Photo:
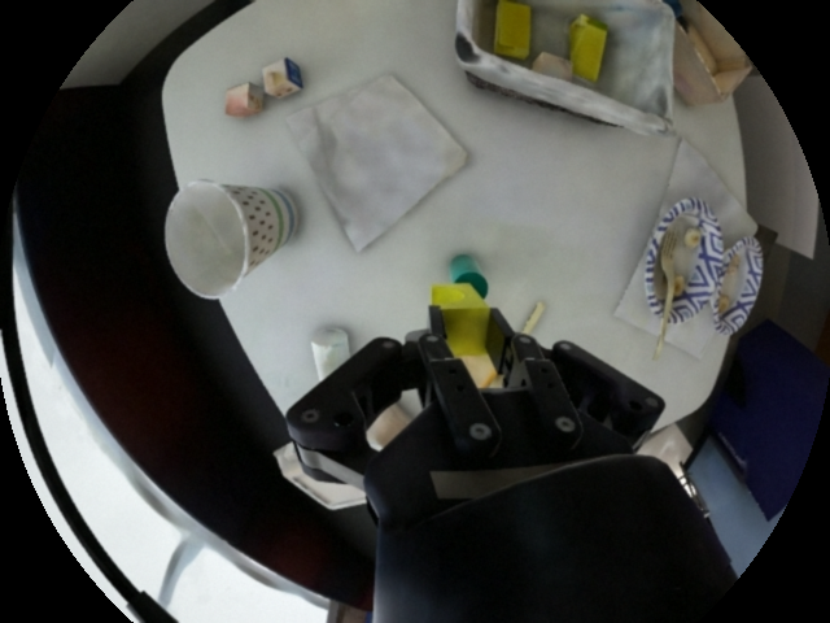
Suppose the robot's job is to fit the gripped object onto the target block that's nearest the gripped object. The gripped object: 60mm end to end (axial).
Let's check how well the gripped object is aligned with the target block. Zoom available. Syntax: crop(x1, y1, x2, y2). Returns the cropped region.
crop(390, 250, 520, 380)
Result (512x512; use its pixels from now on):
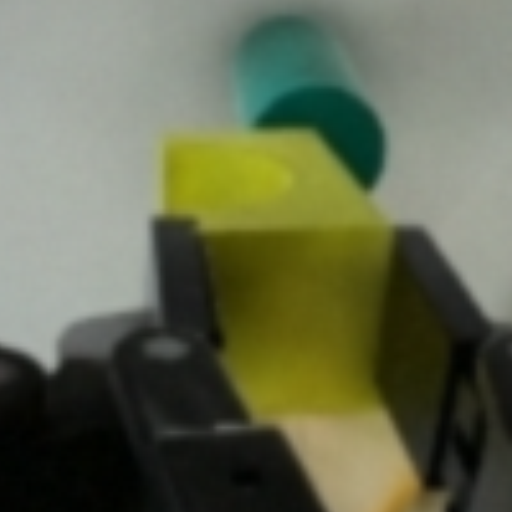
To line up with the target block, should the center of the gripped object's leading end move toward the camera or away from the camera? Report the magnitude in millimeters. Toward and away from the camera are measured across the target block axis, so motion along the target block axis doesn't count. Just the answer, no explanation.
toward, 2 mm
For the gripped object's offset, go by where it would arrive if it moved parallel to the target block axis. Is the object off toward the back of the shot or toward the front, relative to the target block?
Toward the back
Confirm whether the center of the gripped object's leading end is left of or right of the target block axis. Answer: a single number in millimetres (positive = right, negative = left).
-17
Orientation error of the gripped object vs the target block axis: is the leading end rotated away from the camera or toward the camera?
away
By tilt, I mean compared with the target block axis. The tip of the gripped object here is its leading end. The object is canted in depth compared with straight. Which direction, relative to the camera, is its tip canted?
Away from the camera
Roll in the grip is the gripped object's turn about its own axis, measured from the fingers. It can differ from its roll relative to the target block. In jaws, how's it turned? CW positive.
-4.2°
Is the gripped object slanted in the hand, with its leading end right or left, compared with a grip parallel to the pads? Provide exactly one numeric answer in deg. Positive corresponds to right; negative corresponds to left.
0.7
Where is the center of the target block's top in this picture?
[317, 154]
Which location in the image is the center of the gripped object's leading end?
[237, 204]
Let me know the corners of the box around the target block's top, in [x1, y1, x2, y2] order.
[246, 86, 387, 220]
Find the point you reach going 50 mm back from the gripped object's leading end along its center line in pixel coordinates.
[278, 300]
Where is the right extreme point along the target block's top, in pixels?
[386, 137]
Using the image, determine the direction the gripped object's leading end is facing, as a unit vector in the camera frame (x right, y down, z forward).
[-0.01, -0.32, 0.95]
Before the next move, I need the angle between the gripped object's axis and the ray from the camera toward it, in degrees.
18.2°
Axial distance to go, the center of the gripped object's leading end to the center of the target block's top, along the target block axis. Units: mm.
Can't tell exactly from this far: probably 0 to 24 mm. A closer look would help.
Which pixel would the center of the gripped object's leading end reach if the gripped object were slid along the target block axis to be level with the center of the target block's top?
[234, 183]
